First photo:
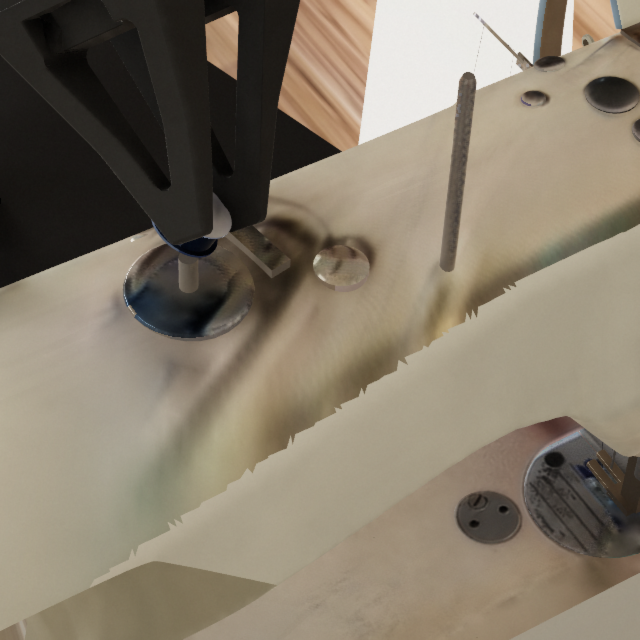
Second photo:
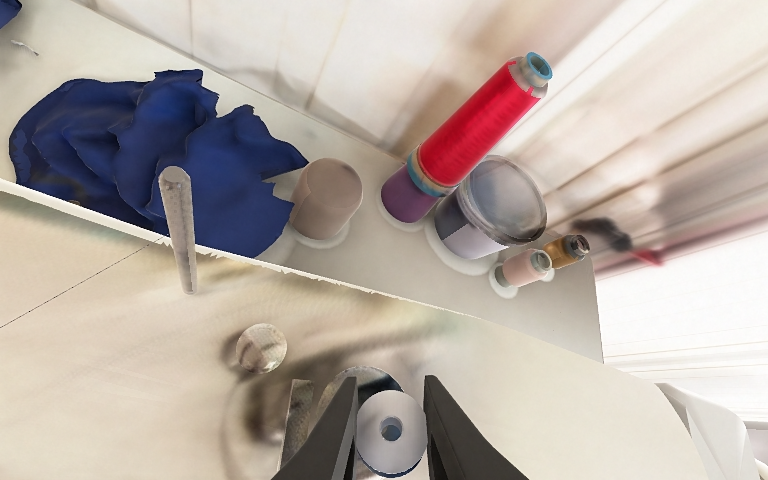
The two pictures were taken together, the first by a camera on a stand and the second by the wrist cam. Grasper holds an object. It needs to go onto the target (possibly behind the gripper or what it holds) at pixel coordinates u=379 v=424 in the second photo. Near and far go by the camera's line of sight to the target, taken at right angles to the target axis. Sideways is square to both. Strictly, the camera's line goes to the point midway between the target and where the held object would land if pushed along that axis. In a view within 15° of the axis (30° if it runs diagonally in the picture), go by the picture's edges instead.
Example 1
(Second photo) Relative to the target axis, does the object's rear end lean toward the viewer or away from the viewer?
Toward

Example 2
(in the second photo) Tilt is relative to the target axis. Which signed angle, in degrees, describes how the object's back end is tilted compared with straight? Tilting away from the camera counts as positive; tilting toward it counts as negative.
-28°

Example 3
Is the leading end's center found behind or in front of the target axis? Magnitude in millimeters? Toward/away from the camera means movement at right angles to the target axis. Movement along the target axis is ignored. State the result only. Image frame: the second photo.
In front, 0.1 mm
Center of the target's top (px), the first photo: (188, 257)
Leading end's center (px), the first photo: (183, 228)
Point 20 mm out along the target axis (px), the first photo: (187, 207)
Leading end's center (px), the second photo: (390, 436)
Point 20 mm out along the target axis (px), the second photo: (409, 429)
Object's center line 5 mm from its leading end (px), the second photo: (391, 432)
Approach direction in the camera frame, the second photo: [-0.42, 0.37, 0.83]
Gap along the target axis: 9.3 mm
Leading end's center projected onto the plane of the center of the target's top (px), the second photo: (378, 433)
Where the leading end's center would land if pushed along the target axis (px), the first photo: (184, 251)
